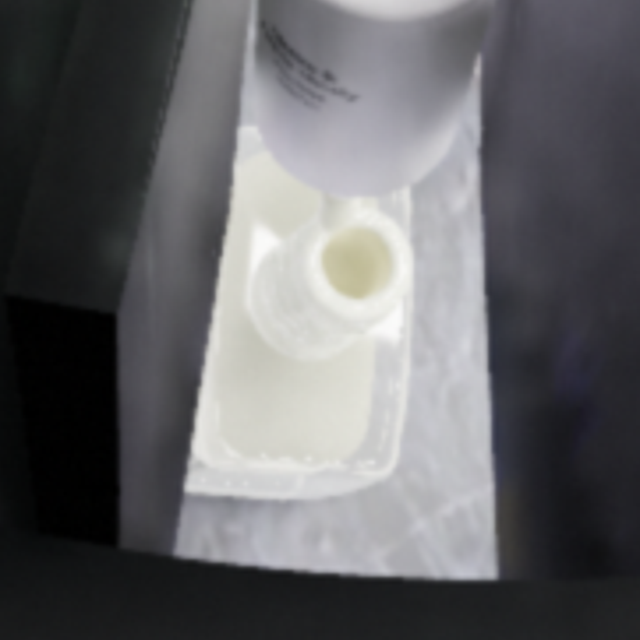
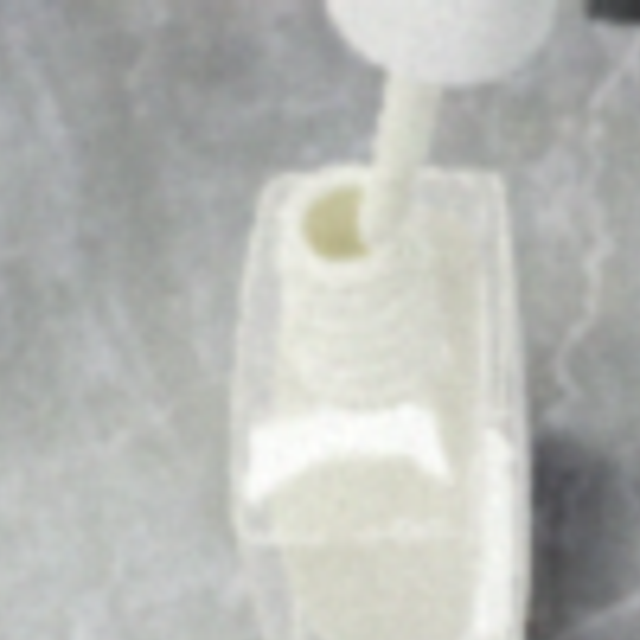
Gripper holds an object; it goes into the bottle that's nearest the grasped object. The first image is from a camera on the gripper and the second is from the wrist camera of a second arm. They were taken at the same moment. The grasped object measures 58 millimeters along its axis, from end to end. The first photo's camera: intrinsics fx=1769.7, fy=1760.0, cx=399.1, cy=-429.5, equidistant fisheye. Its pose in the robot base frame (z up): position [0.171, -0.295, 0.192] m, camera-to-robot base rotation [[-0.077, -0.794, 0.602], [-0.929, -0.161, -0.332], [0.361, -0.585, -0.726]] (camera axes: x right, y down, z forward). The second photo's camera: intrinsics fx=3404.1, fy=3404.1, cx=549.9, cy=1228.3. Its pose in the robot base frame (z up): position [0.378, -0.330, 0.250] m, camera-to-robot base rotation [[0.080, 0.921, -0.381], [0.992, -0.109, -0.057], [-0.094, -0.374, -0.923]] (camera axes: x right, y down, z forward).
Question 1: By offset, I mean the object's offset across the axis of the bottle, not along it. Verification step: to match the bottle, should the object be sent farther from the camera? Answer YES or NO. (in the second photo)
YES
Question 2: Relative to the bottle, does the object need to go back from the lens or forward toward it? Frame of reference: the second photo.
Back from the lens, 3.6 mm.
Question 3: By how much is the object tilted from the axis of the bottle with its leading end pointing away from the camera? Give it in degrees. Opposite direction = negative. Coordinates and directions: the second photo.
5.1
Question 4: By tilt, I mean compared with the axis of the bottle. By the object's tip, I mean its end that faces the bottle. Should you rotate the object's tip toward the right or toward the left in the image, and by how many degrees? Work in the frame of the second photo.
Toward the right, 15.5°
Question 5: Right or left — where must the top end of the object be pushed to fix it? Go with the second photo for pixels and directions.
It must be pushed to the left.
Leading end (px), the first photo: (336, 220)
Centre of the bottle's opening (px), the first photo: (358, 261)
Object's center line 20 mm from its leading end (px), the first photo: (350, 138)
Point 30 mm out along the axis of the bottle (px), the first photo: (495, 158)
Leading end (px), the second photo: (379, 239)
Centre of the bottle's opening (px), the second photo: (346, 221)
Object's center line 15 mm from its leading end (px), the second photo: (410, 107)
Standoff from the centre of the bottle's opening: 1.7 mm
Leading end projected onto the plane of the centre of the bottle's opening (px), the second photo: (382, 254)
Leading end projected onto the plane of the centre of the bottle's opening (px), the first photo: (330, 226)
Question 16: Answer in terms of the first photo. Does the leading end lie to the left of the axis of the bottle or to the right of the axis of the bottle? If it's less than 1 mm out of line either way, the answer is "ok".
Left
